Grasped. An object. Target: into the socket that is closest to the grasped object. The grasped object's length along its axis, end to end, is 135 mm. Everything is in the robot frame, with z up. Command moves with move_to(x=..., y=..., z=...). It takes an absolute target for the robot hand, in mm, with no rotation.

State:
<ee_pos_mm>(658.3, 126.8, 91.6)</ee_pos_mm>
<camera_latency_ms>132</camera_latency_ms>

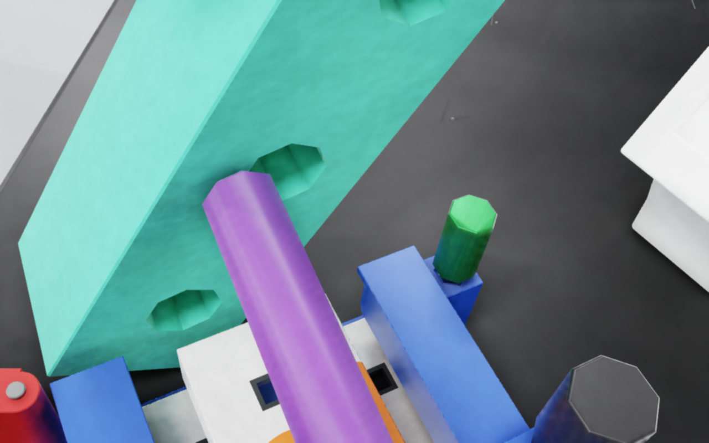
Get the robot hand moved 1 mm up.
move_to(x=658.3, y=126.8, z=92.6)
